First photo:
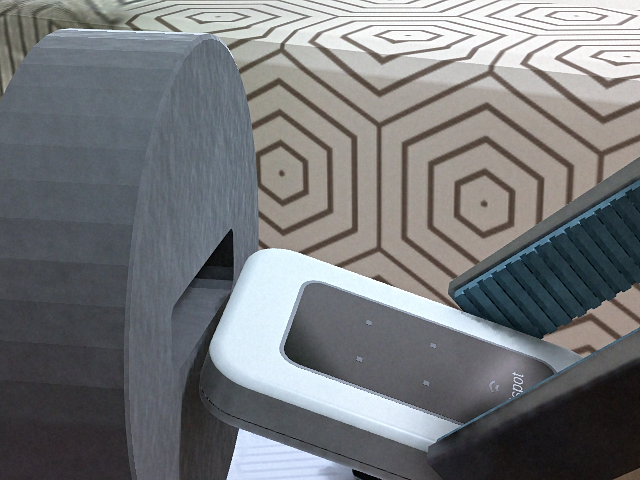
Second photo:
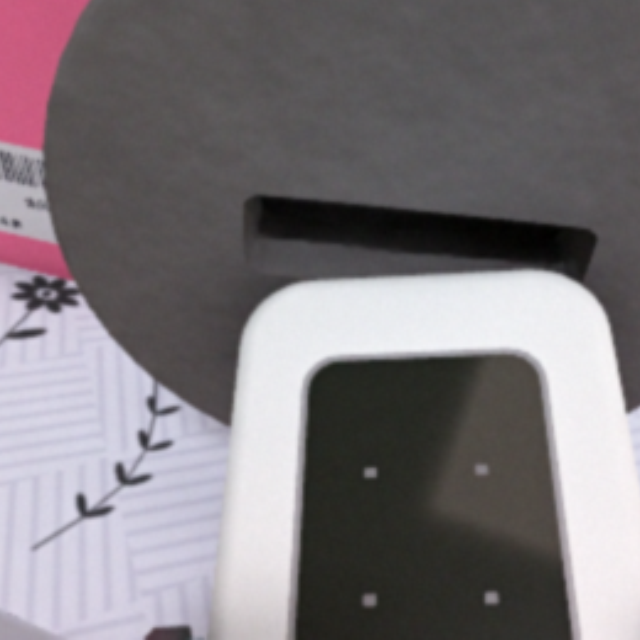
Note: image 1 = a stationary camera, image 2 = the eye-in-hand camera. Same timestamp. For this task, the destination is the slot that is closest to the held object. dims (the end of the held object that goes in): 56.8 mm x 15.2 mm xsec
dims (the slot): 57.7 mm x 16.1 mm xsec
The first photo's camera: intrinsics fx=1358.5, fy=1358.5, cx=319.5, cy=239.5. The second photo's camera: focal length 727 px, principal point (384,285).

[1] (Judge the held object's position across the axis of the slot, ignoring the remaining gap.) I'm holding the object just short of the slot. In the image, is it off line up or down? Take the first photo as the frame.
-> down
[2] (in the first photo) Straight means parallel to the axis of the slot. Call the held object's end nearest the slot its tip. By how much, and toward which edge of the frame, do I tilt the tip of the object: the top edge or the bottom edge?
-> 16° toward the bottom edge
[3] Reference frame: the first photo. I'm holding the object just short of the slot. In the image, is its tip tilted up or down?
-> Up
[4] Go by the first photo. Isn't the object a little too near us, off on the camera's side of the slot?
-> No
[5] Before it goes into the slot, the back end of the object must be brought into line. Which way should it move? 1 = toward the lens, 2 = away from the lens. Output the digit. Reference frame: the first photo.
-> 1
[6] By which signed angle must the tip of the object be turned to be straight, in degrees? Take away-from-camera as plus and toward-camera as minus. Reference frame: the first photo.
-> +10°
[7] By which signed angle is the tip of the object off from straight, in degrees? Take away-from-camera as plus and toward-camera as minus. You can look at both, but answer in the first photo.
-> -10°
